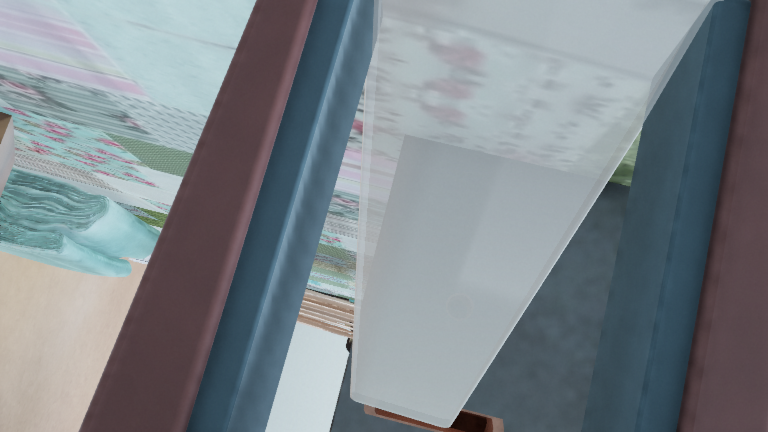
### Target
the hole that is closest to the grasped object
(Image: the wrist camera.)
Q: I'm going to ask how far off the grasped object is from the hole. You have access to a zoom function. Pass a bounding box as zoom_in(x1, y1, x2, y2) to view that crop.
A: zoom_in(280, 102, 610, 432)
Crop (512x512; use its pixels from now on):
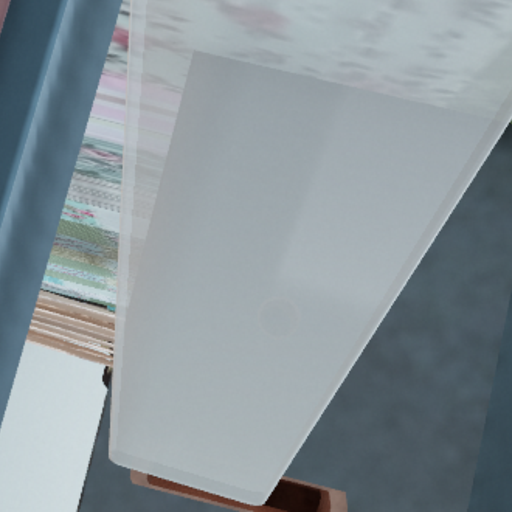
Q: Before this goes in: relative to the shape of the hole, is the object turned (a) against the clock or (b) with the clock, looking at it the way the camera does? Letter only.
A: b
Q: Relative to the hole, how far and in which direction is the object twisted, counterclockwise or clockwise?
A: It's twisted 2° clockwise.
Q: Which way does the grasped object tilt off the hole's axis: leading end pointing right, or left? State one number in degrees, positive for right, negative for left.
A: -5
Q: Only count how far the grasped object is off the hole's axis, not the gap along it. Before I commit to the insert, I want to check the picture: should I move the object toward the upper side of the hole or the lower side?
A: Move it toward the lower side in the picture.
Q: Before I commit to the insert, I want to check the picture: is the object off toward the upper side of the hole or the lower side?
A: It's off toward the upper side in the picture.
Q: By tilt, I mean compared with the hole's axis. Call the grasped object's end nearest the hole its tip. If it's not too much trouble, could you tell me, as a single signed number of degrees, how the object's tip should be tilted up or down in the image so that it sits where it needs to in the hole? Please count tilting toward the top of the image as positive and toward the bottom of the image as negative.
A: +17°
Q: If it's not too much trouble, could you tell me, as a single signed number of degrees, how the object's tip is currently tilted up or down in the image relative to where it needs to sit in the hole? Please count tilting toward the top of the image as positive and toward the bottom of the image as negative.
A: -17°
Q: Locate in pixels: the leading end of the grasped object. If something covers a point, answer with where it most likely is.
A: [186, 479]
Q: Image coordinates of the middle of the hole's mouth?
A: [238, 487]
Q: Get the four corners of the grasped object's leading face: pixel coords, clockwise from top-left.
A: [113, 451], [262, 495], [259, 508], [110, 463]
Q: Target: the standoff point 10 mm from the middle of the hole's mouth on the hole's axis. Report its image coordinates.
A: [239, 491]
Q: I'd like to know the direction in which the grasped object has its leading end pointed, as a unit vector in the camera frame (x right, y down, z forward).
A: [-0.05, 0.44, 0.89]
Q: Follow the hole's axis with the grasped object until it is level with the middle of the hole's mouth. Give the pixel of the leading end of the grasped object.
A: [186, 478]
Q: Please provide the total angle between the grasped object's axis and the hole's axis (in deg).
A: 17 deg
